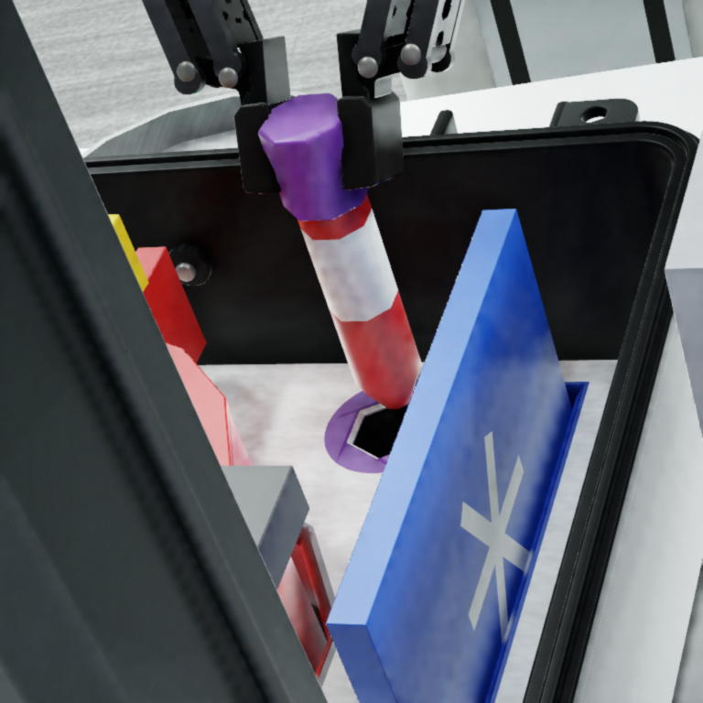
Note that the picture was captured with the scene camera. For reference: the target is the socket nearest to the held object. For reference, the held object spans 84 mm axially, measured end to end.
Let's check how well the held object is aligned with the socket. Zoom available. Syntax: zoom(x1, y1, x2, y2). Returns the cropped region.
zoom(230, 180, 570, 520)
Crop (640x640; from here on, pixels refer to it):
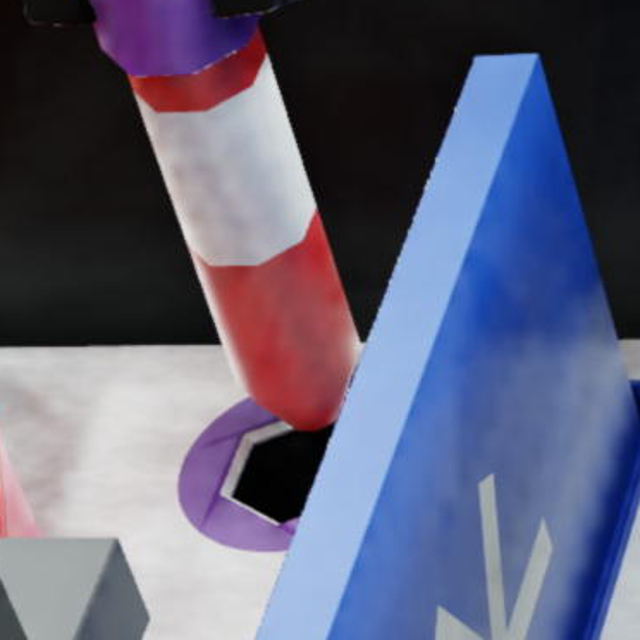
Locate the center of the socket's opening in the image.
[300, 461]
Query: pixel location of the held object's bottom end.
[315, 414]
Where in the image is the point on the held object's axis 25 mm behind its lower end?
[265, 267]
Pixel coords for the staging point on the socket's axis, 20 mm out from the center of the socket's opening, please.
[259, 345]
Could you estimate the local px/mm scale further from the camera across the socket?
5.0
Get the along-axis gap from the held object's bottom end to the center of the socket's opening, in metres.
0.0029
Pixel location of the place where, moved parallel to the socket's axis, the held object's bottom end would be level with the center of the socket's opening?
[320, 430]
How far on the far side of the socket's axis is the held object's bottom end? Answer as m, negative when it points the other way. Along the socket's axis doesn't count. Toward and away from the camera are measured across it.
+0.0044
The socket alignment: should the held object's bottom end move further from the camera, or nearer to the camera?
nearer
